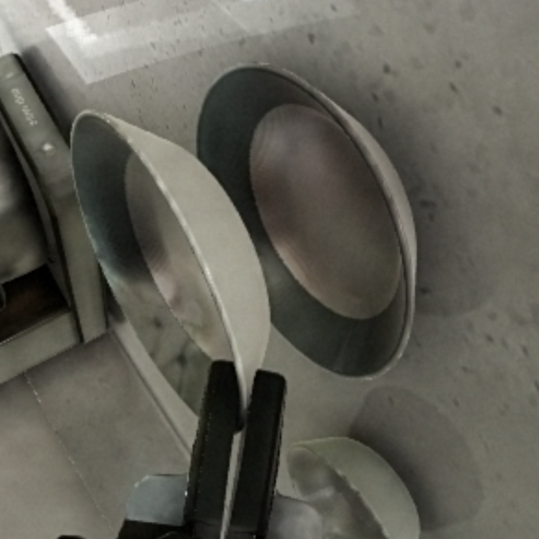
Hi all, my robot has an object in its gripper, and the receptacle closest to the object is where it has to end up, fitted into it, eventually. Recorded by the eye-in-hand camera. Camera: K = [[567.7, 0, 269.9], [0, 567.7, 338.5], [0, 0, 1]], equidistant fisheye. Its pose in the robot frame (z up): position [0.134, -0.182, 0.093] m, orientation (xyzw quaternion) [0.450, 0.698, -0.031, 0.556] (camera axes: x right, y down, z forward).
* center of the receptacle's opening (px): [285, 230]
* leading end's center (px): [210, 248]
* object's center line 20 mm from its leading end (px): [142, 280]
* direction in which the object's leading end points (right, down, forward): [0.81, -0.45, 0.38]
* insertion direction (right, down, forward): [0.80, -0.46, 0.38]
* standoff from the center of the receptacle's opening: 18.5 mm
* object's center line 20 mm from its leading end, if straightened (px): [143, 281]
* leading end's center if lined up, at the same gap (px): [226, 258]
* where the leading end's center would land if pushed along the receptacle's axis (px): [266, 222]

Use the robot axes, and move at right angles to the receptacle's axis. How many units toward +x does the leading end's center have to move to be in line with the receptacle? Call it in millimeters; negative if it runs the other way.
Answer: -2.2

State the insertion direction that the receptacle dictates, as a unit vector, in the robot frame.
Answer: [0.00, 0.00, -1.00]

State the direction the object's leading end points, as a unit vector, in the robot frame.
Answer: [0.01, 0.00, -1.00]

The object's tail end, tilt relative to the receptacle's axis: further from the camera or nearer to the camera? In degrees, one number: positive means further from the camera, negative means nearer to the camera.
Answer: 0

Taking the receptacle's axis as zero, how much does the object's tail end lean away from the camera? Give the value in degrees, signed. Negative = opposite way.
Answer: 0

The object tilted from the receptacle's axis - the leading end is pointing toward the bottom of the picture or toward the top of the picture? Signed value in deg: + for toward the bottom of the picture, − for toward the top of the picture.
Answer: 0

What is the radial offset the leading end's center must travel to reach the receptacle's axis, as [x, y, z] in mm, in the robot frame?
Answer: [-2.2, 8.3, 0.0]

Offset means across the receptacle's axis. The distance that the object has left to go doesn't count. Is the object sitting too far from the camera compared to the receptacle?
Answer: Yes

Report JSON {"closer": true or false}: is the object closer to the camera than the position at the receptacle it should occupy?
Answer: {"closer": false}
